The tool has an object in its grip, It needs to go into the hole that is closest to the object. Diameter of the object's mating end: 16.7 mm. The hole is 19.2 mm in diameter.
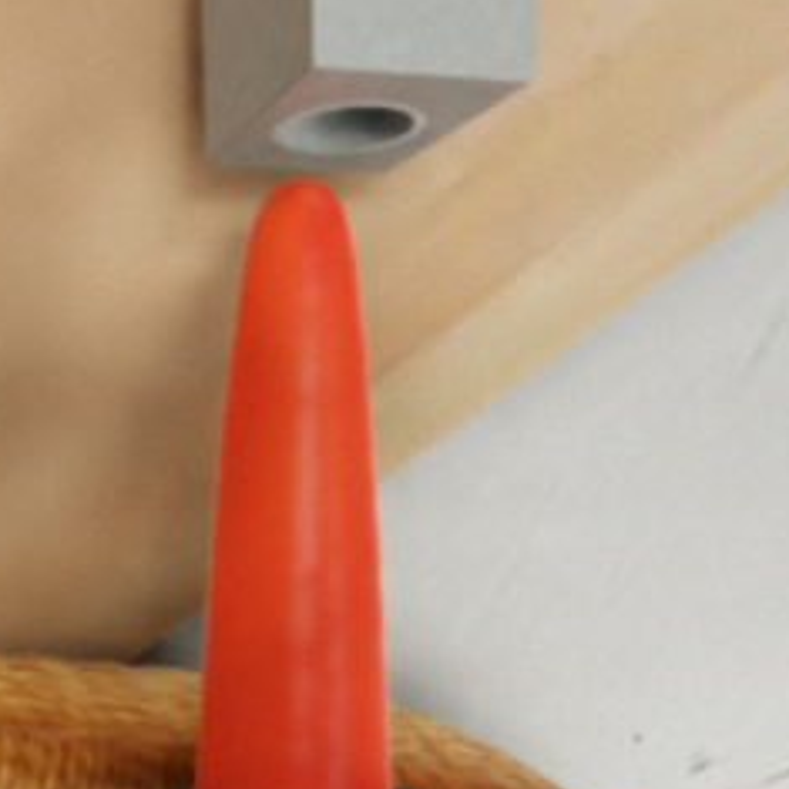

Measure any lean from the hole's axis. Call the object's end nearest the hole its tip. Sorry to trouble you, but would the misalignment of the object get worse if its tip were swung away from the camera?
No
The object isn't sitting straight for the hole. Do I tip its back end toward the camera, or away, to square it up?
Toward
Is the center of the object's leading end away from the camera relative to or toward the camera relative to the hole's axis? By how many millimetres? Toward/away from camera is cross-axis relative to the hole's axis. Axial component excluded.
2.5 mm away
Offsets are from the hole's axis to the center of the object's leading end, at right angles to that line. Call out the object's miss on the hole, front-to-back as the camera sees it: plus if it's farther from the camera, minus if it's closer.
+2.5 mm
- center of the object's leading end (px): (299, 178)
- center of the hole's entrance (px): (348, 129)
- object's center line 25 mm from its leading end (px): (301, 347)
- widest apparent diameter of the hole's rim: 131 px
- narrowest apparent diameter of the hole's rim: 41 px
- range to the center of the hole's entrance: 19.1 cm
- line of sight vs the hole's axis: 73°
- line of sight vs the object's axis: 82°
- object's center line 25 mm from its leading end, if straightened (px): (301, 346)
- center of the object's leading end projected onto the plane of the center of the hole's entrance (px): (299, 139)
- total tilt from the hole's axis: 7°
